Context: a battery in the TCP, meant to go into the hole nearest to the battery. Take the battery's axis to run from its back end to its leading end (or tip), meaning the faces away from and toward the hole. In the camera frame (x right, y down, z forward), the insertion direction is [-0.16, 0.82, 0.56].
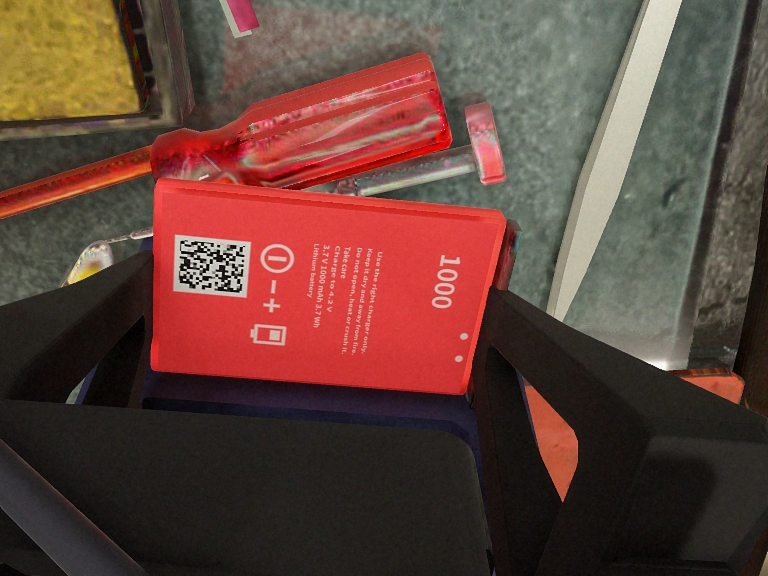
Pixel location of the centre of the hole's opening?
(309, 421)
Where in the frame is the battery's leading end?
(318, 383)
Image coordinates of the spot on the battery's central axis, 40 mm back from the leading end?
(340, 212)
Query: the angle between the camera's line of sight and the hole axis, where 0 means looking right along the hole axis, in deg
47°
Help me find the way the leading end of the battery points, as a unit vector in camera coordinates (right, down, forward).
[-0.14, 0.87, 0.47]
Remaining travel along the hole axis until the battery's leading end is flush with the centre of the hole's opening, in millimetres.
7.3 mm
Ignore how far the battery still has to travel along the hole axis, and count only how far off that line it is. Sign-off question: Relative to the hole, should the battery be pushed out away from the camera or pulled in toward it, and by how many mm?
In toward the camera, 4.1 mm
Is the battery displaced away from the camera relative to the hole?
Yes
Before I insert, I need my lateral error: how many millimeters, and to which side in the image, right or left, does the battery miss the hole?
0.6 mm, right
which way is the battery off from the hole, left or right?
right
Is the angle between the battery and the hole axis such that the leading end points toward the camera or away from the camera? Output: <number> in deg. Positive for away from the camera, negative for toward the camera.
-6
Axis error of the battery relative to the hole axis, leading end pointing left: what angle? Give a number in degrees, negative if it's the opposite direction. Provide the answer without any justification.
-1
